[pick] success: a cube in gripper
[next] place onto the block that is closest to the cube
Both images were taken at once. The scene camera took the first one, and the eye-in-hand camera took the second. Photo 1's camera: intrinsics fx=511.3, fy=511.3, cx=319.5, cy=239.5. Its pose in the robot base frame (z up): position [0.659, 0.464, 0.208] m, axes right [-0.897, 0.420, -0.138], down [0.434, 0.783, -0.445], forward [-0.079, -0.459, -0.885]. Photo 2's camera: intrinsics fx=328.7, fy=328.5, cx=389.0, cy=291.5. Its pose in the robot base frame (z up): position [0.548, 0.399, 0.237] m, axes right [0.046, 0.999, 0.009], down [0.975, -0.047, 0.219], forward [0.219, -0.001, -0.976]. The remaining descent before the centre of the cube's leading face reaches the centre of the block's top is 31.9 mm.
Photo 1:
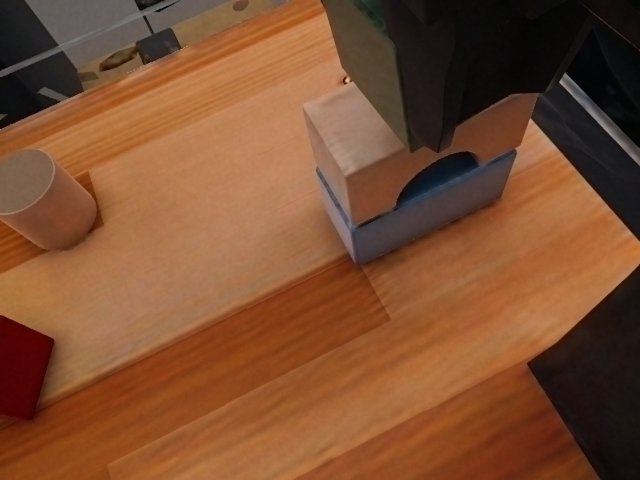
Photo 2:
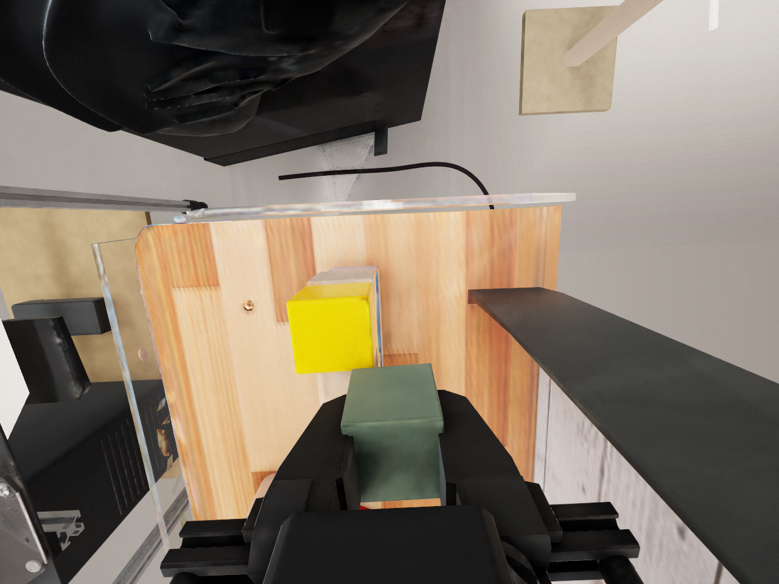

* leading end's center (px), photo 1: [436, 71]
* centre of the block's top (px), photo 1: [372, 114]
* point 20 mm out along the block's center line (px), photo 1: [368, 60]
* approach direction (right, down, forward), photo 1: [0.14, 0.45, 0.88]
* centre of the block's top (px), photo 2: [347, 375]
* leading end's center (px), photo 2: [394, 400]
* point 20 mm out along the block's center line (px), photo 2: [341, 398]
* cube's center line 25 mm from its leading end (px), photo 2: [395, 454]
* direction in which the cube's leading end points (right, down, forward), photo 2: [0.00, -0.33, 0.94]
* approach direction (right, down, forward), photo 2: [-0.01, -0.22, 0.98]
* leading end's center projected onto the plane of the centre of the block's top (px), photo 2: [393, 363]
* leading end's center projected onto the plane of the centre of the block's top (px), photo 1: [428, 161]
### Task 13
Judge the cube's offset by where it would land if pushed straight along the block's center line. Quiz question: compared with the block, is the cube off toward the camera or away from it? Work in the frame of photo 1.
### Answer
Toward it
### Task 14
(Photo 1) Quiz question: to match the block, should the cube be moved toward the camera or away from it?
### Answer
Away from it
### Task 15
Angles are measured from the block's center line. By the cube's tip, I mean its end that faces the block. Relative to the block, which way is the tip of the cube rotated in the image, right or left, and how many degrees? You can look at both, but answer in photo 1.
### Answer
Right, 6 degrees
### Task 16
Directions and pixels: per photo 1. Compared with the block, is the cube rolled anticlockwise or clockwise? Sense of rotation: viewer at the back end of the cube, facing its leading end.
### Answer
anticlockwise
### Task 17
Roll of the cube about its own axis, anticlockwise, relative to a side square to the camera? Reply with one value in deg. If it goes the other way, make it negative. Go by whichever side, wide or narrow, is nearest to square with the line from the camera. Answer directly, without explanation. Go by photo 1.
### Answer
30
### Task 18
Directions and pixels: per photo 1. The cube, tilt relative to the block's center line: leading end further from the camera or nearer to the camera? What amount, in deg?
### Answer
further, 2°
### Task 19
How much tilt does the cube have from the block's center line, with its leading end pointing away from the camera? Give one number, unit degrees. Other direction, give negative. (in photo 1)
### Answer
2
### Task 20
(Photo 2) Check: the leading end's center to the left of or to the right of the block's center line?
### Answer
right
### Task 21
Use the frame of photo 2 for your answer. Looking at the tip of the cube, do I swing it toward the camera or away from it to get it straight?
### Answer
Away
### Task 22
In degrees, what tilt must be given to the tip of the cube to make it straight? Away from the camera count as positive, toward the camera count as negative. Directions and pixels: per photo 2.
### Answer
+7°
